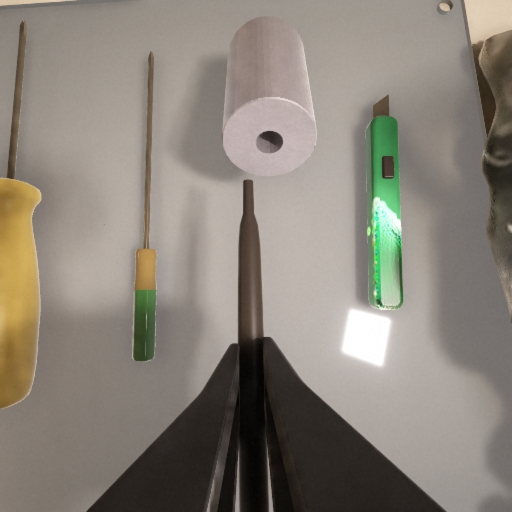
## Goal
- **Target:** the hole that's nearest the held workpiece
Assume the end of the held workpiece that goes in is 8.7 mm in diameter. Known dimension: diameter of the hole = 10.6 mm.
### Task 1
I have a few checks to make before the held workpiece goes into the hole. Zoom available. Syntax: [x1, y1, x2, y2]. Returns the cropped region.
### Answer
[170, 100, 350, 280]
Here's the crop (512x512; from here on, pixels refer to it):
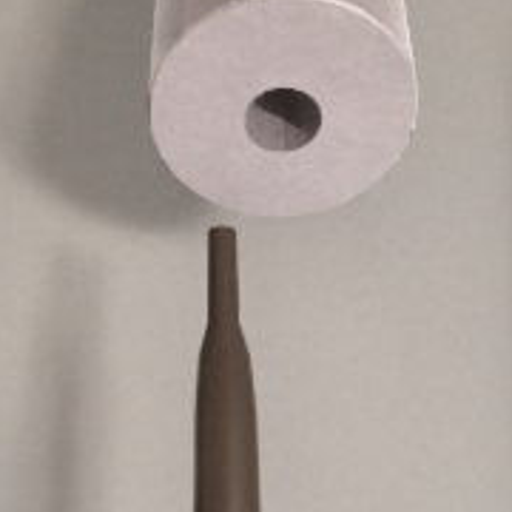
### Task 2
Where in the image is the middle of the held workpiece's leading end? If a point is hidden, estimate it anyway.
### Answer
(222, 232)
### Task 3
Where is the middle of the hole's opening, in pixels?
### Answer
(282, 121)
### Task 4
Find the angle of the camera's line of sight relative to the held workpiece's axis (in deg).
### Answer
64.4°
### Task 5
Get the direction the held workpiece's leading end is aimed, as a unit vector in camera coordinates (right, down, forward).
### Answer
[-0.02, -0.98, 0.21]
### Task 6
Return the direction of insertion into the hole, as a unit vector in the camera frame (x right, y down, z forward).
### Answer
[-0.01, -0.86, 0.51]
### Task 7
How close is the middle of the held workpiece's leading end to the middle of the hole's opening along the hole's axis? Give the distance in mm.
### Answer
12.8 mm
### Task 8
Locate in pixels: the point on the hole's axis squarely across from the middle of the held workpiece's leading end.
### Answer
(285, 188)
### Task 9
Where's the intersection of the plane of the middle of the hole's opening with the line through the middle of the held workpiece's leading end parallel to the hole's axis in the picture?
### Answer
(222, 166)
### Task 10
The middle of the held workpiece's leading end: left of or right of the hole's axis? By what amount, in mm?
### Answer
left, 8.4 mm
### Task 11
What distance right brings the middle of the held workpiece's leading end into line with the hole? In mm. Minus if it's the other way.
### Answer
8.4
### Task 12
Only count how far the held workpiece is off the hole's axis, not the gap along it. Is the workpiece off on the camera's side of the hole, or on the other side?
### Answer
the other side
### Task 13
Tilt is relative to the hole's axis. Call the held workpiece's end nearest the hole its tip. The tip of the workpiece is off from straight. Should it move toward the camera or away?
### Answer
away
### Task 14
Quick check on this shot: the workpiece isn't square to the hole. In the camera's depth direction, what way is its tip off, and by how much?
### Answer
Toward the camera, 18.2°
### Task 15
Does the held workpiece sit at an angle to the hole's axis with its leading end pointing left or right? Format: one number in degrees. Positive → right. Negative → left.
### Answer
-0.6
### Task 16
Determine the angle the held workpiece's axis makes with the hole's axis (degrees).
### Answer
18.3°
